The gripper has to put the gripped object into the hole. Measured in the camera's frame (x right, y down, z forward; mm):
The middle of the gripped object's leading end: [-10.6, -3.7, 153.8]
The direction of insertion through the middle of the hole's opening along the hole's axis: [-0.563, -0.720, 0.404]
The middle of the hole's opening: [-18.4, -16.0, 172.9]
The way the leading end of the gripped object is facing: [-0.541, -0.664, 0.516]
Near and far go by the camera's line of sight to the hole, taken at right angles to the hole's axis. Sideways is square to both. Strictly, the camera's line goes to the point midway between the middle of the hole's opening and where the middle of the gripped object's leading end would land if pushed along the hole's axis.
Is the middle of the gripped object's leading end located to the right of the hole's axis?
No
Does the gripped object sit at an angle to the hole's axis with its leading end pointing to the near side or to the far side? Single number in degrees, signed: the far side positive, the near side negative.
7
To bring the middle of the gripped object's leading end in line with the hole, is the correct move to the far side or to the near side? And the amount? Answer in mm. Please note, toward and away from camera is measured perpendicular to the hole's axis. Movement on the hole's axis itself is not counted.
11.5 mm to the far side
